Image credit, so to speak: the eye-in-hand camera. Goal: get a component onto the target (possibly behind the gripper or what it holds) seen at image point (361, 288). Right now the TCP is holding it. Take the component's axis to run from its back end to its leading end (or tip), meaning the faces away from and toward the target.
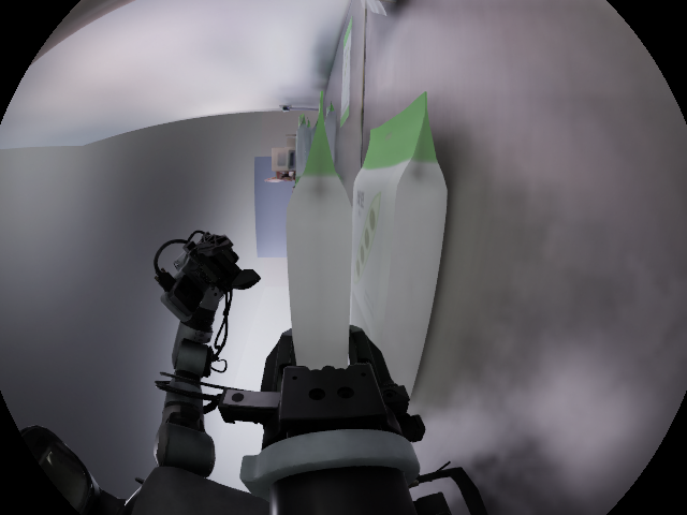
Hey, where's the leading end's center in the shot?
[337, 312]
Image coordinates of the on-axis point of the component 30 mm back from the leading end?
[301, 312]
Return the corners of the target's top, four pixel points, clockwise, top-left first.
[353, 181], [395, 184], [369, 415], [346, 331]
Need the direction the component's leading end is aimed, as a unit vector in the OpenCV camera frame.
[0.99, -0.01, 0.12]
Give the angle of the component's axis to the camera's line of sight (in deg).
85 deg
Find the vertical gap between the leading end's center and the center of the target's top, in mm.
22.7 mm
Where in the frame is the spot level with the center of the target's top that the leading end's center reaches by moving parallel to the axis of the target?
[364, 310]
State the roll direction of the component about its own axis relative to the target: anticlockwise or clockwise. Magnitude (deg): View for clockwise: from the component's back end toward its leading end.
anticlockwise, 1 deg
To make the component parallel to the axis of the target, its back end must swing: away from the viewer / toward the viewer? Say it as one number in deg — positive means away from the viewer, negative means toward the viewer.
-1
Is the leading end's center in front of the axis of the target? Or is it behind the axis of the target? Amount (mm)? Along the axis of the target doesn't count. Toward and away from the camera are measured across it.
Hard to tell from this view: somewhere between 9.0 mm in front and 10.0 mm behind. A closer look or another angle would help.
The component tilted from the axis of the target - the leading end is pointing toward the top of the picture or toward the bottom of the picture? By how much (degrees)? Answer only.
0 deg
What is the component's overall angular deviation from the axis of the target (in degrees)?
1 deg
